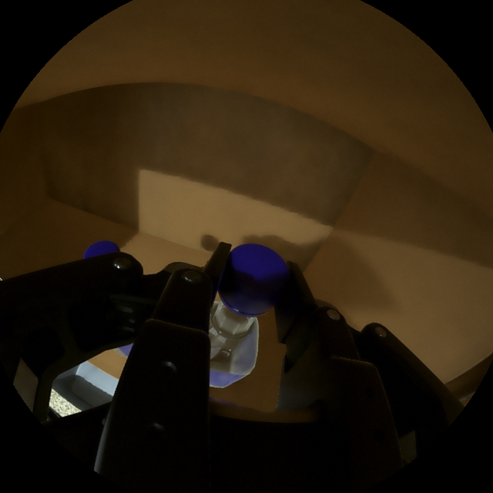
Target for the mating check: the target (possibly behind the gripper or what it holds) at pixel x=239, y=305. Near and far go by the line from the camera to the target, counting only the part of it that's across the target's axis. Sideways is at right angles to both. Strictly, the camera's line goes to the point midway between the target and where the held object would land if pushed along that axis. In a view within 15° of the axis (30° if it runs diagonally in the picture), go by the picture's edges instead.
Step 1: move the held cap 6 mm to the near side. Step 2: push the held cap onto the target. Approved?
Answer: Not yet. That move goes the wrong way. Tilt the held cap's top 6° to the far side, pivoting on its lower end. Move the held cap 6 mm to the far side. Then guide it straight on.
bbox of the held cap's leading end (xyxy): [217, 264, 276, 317]
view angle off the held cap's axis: 34°
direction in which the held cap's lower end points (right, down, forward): [-0.26, 0.67, 0.70]
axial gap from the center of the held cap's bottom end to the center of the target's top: 25 mm
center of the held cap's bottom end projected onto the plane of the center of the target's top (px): (236, 312)
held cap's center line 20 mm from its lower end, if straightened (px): (261, 262)
